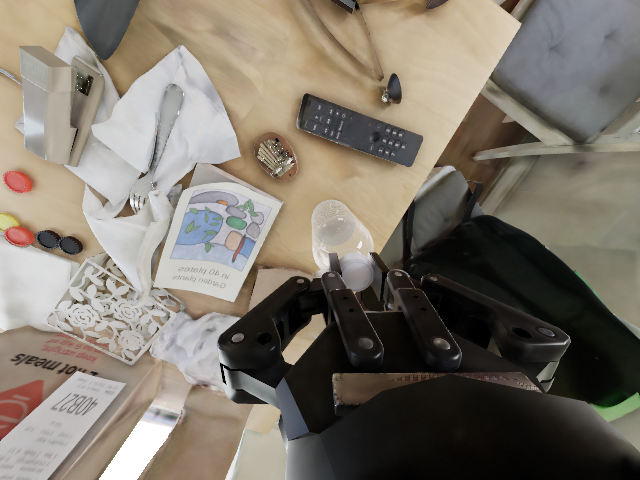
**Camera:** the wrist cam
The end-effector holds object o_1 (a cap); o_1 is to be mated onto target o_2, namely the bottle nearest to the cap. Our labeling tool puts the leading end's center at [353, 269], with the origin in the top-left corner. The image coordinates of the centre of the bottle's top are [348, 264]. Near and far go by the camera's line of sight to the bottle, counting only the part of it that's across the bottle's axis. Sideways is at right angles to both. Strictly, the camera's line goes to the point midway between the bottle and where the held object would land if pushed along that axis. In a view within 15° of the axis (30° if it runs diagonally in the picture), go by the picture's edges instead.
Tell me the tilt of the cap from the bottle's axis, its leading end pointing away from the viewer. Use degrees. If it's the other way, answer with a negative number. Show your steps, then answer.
Leading end at [353, 269]
10 mm back along its center line: [355, 275]
If it were straight, that would be at [355, 275]
The difference has a component of 0.2 px toward the viewer
At about 1.2 px/mm, that's 0.2 / 1.2 = 0.2 mm
Its back end leans asin(0.2 / 10) = 1° that way, so its leading end points away from the viewer
So: 1
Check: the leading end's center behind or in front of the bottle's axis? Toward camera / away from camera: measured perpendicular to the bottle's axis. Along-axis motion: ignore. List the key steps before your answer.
Leading end at [353, 269], bottle at [348, 264]
Gap along the axis ≈ 14.2 mm
Pushed straight on, it lands at [349, 261]
Its miss has a component of 1.6 px toward the viewer
Scale that way ≈ 1.06 px/mm
Offset = 1.6 / 1.06 = 1.5 mm
So: In front
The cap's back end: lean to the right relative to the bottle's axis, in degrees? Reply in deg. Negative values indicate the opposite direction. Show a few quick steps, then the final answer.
Leading end at [353, 269]
10 mm back along its center line: [355, 275]
If it were straight, that would be at [355, 275]
The difference has a component of 0.2 px to the left
At about 1.36 px/mm, that's 0.2 / 1.36 = 0.1 mm
Its back end leans asin(0.1 / 10) = 1° that way, so its leading end points to the right
So: -1
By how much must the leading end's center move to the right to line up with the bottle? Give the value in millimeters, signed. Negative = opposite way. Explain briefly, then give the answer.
Leading end at [353, 269], bottle at [348, 264]
Gap along the axis ≈ 14.2 mm
Pushed straight on, it lands at [349, 261]
Its miss has a component of 1.9 px to the right
Scale that way ≈ 1.18 px/mm
Offset = 1.9 / 1.18 = 1.6 mm
So: -1.6
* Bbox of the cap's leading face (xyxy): [335, 252, 371, 285]
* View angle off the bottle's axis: 27°
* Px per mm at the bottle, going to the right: 1.2
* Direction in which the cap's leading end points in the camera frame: [-0.02, -0.31, 0.95]
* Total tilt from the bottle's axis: 1°
